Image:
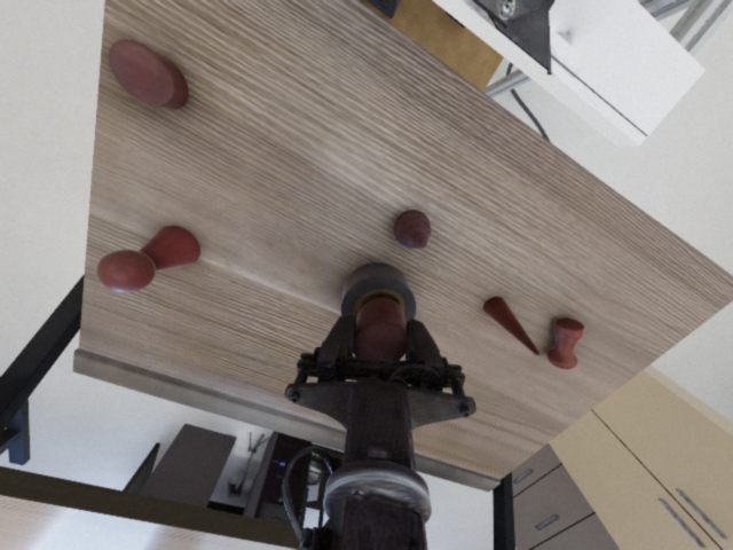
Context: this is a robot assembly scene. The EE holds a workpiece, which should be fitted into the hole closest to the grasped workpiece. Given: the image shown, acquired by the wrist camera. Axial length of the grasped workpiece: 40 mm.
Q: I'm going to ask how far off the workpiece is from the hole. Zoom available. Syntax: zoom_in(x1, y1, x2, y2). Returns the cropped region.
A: zoom_in(300, 270, 430, 400)
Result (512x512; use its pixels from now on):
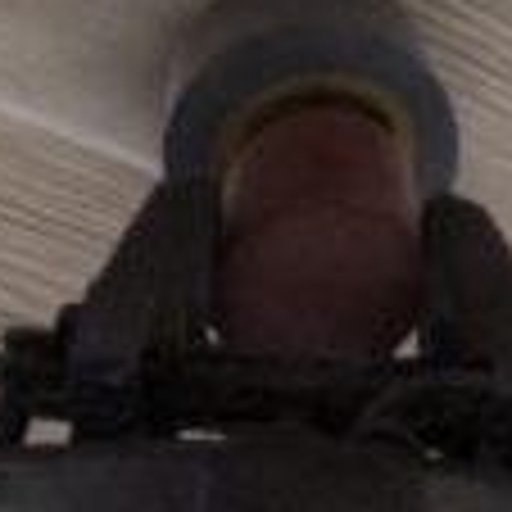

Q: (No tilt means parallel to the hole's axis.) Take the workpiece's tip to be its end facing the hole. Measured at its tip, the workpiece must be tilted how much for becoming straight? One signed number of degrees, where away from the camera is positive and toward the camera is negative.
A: -8°

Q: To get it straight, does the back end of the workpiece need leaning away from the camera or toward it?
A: Away from the camera

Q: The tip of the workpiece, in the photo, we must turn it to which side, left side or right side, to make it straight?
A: left

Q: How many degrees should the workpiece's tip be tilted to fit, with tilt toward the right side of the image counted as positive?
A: -4°

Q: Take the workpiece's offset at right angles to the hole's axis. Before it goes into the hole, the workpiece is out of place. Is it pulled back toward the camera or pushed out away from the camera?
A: Pulled back

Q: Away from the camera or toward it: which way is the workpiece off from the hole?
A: toward

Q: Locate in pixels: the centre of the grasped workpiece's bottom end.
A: (318, 189)

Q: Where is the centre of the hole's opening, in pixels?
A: (311, 161)

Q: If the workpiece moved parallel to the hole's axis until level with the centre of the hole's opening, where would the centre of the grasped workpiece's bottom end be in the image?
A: (311, 144)
